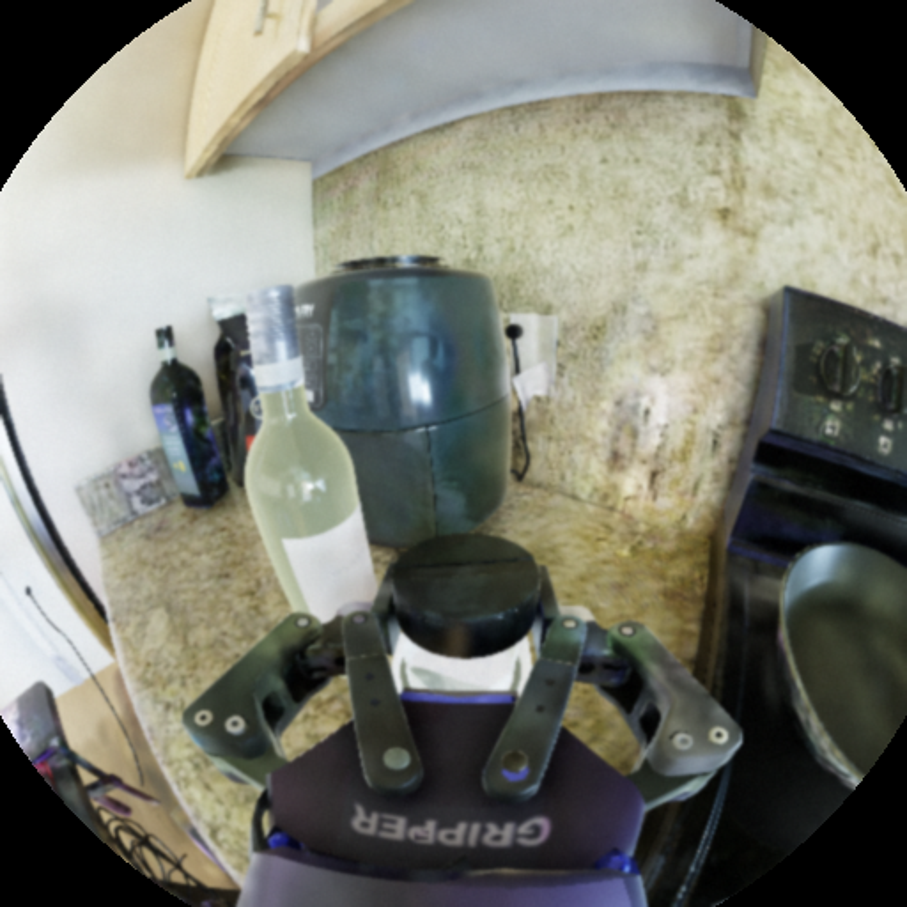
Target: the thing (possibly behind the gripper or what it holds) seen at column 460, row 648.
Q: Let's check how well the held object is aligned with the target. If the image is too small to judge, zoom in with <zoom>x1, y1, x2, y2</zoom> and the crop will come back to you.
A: <zoom>330, 580, 600, 850</zoom>
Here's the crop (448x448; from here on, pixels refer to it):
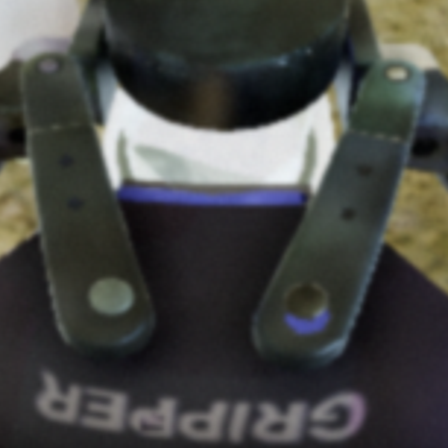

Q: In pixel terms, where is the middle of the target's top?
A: [216, 114]

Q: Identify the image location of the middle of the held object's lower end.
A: [225, 46]

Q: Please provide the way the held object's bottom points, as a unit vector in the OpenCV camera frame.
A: [0.02, 0.96, 0.30]

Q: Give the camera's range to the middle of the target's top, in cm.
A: 15.9 cm

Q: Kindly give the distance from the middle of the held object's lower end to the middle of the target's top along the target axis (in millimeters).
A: 20.1 mm

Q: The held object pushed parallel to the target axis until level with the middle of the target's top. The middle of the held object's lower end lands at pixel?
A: [225, 94]

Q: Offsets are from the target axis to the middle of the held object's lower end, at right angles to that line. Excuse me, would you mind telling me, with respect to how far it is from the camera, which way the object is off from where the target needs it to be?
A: Too far from the camera

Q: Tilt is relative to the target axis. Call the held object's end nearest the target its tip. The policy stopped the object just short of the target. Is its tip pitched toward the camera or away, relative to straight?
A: Its tip is pitched toward the camera.

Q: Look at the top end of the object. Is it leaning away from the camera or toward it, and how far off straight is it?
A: Away from the camera, 9 degrees

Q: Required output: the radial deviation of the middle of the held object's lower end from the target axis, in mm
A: 7.1 mm
